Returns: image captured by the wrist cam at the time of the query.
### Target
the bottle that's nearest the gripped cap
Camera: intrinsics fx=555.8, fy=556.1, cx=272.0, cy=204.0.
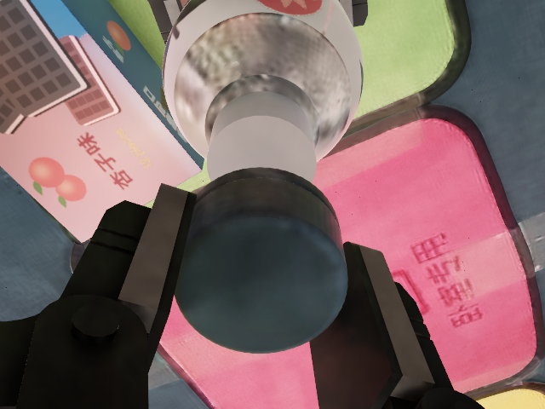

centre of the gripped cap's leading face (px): (260, 237)
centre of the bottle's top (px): (261, 166)
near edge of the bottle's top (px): (262, 115)
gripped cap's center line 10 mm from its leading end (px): (260, 266)
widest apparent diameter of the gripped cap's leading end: 159 px
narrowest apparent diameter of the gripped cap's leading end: 134 px
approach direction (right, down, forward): [-0.01, -0.54, 0.84]
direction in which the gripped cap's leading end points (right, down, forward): [-0.02, -0.48, 0.87]
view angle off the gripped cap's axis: 32.4°
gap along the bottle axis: 29.6 mm
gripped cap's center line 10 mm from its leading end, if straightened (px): (260, 269)
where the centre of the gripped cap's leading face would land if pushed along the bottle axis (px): (261, 166)

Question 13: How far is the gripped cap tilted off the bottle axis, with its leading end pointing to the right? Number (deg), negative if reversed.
-0.5

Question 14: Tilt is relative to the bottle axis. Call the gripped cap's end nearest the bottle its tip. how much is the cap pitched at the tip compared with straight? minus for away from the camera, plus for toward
-4.0°
